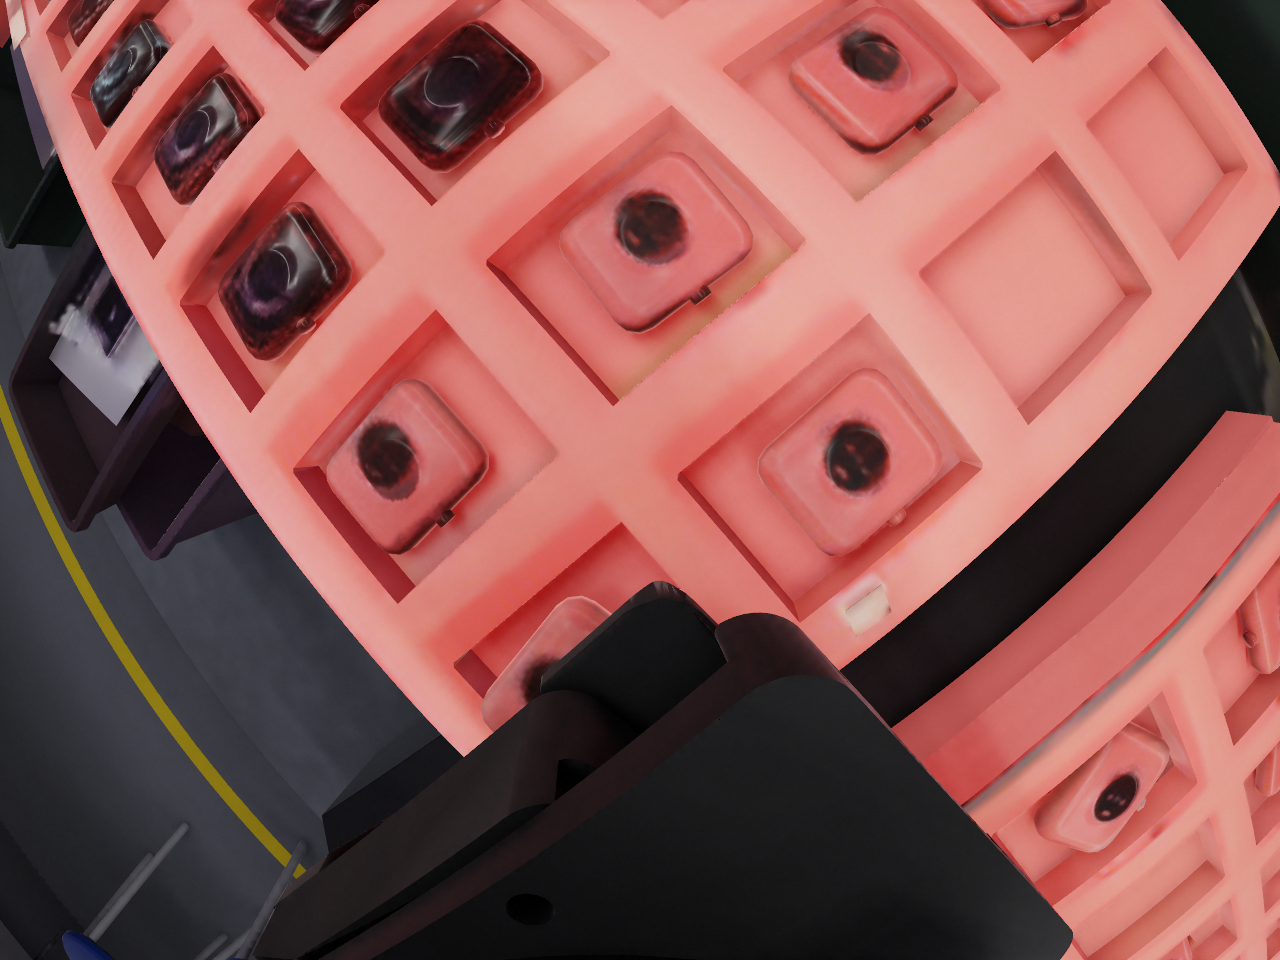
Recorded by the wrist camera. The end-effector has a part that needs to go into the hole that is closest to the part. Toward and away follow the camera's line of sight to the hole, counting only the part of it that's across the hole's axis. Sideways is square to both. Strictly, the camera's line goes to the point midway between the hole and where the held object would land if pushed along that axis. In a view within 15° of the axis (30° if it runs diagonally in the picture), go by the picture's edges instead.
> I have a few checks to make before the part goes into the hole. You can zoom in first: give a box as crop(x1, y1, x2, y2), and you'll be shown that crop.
crop(400, 300, 990, 890)
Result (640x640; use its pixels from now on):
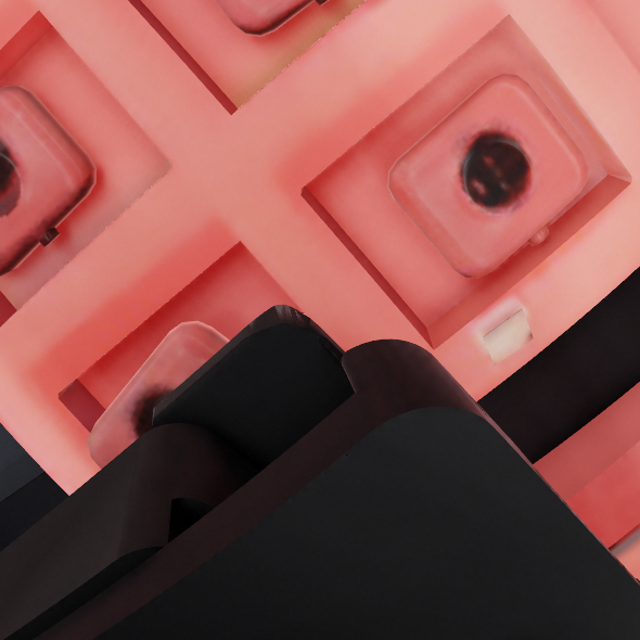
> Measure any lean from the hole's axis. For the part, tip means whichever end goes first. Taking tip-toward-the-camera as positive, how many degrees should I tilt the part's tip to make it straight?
5.0 degrees
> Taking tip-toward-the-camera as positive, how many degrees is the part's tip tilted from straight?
-5.0 degrees
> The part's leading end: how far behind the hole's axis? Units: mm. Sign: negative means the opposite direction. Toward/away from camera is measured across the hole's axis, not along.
3
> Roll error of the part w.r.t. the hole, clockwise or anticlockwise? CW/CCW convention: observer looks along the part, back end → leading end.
anticlockwise
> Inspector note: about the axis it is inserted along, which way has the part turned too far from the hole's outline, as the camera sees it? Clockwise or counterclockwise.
counterclockwise
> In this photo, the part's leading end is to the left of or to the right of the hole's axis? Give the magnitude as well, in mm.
1 mm left
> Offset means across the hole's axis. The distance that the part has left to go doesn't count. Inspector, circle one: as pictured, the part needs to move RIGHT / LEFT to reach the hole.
Right
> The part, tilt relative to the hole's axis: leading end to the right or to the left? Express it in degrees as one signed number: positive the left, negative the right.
3.6
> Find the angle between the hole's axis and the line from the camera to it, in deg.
26.2
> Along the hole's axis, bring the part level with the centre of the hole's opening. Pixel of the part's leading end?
(200, 405)
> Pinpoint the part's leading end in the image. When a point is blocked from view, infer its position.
(194, 421)
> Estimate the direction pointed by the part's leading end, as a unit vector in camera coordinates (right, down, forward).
[-0.01, -0.07, 1.00]
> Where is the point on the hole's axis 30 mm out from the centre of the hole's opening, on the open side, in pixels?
(186, 460)
